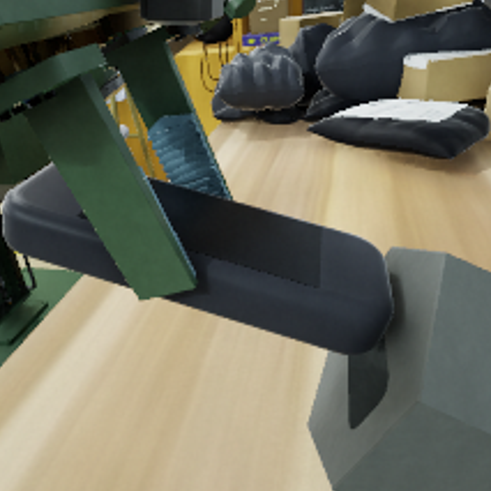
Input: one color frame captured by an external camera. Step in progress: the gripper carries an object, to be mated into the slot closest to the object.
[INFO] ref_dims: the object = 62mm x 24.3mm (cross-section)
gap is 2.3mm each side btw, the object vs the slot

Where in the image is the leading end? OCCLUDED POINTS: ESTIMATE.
[382, 299]
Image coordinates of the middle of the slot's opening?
[365, 351]
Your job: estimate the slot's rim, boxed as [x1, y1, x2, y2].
[347, 283, 390, 437]
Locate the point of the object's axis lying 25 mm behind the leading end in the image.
[323, 281]
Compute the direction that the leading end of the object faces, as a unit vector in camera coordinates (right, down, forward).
[0.95, 0.28, -0.11]
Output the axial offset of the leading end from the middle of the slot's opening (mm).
3.7
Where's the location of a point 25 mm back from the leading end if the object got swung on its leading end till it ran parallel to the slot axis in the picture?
[327, 273]
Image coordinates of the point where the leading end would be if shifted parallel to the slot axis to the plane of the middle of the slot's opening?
[391, 302]
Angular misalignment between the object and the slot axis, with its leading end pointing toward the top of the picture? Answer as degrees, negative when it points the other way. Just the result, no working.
8
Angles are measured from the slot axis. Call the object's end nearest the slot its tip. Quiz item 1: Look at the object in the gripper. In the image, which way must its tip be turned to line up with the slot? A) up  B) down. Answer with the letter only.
B
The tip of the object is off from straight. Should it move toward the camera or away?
away
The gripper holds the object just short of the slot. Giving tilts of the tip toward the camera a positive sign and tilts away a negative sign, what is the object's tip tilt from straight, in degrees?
+4°
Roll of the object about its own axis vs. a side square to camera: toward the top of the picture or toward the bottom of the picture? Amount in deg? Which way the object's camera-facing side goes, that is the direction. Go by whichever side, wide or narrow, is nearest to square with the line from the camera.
33° down
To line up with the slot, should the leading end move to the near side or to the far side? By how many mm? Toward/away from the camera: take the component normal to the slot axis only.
Can't tell exactly from this view: probably between 1.0 mm to the near side and 10.0 mm to the far side. I'd look again from closer, or from another side.
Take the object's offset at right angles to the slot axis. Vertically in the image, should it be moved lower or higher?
Lower
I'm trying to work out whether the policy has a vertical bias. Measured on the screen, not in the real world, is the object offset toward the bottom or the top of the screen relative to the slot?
Top
